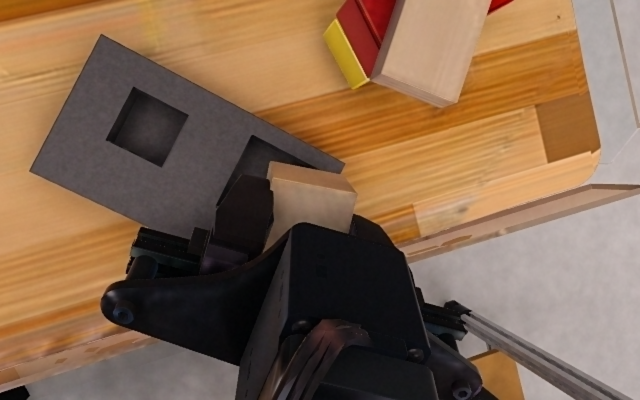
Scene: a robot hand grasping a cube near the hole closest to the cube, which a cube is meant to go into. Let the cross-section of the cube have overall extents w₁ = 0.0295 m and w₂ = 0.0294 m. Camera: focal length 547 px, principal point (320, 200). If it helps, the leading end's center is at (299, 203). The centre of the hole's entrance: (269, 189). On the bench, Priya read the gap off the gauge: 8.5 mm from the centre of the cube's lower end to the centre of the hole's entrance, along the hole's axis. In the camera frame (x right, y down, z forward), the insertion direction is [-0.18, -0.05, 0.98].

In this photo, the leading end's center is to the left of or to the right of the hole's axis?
right
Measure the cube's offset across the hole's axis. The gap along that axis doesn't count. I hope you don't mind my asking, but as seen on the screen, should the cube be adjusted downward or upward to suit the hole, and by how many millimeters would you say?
Upward, 6 mm
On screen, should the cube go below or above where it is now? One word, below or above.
above
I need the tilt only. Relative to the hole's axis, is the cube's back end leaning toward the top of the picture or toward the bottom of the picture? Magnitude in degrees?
12° down
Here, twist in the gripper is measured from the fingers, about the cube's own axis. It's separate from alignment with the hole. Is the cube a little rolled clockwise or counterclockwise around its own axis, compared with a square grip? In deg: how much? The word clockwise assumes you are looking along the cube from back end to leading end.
6° counterclockwise
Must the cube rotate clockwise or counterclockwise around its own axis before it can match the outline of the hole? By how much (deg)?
16° clockwise
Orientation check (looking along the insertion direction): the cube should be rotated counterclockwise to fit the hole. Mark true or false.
False
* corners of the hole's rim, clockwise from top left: (251, 134), (323, 171), (287, 242), (214, 207)
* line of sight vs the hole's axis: 6°
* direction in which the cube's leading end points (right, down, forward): [-0.12, -0.26, 0.96]
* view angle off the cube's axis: 16°
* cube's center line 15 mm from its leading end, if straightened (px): (305, 206)
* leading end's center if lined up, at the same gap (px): (271, 189)
